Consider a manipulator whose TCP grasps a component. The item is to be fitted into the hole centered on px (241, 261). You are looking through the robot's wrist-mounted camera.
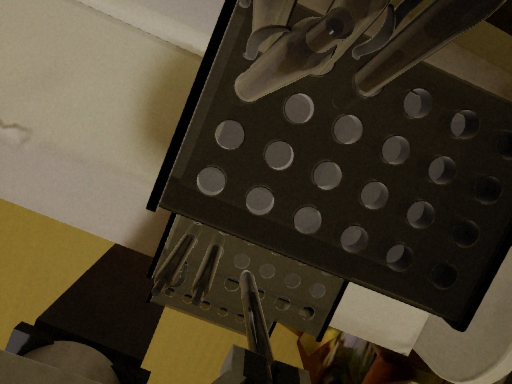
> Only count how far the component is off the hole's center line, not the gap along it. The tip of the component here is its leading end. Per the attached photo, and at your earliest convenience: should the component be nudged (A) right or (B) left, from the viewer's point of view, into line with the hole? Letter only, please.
B
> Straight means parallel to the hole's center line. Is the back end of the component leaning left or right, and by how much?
Right, 2°
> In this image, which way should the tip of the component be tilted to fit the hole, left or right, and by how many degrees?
Right, 2 degrees
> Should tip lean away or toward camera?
toward
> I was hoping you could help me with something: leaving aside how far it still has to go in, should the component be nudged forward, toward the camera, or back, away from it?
forward
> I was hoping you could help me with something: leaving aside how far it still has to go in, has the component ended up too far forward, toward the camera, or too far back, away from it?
back
